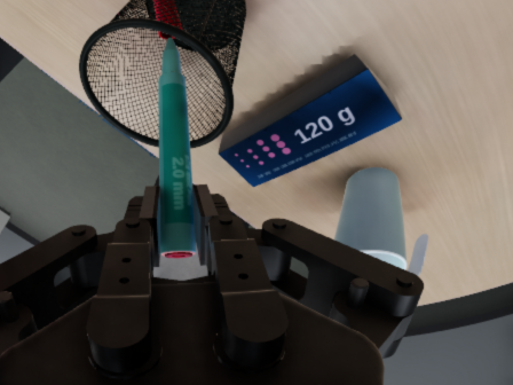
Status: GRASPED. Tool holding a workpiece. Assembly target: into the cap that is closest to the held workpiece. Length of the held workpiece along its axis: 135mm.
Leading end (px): (170, 38)
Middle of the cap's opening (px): (170, 32)
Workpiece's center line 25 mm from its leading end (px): (171, 67)
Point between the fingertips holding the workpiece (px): (177, 210)
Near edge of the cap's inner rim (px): (169, 26)
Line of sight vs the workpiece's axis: 43 degrees
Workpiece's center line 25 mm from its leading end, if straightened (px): (177, 71)
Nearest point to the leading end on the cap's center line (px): (172, 41)
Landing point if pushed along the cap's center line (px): (168, 29)
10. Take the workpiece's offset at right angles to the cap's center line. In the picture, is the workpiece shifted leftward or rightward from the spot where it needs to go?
It's shifted leftward.
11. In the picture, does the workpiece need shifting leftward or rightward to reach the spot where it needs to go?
It needs shifting rightward.
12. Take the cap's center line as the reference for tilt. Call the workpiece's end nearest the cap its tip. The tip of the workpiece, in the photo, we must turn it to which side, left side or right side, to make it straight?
left
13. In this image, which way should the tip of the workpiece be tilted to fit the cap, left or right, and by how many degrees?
Left, 7 degrees
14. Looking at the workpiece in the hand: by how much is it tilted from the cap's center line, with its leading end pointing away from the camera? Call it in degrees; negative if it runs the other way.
13
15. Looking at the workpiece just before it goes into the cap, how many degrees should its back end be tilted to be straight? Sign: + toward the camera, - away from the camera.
-13°
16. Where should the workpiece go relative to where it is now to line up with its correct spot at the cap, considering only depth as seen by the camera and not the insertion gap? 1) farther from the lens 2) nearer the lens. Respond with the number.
1
